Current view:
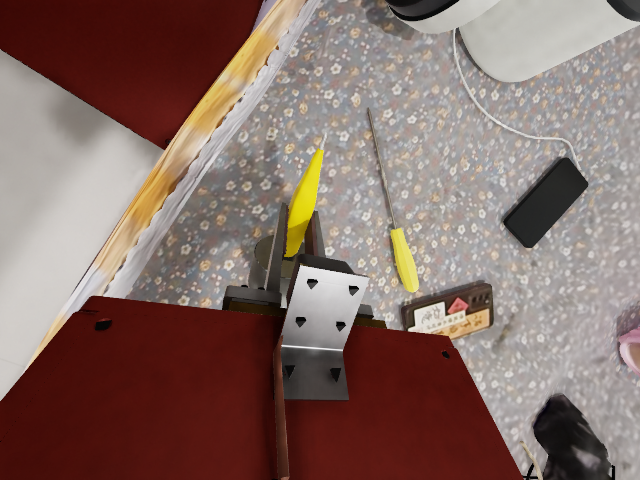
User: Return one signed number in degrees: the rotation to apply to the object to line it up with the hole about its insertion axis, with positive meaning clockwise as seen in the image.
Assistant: 10

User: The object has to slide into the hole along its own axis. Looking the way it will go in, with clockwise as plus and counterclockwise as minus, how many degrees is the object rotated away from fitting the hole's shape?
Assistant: -10°

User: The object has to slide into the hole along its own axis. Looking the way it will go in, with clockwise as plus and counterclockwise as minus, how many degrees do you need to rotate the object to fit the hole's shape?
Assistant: +10°

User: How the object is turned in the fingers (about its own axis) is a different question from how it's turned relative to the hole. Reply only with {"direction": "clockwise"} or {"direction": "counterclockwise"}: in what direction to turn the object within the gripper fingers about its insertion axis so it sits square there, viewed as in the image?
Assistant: {"direction": "clockwise"}

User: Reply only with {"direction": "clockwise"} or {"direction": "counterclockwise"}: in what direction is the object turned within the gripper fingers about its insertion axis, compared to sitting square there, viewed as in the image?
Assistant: {"direction": "counterclockwise"}
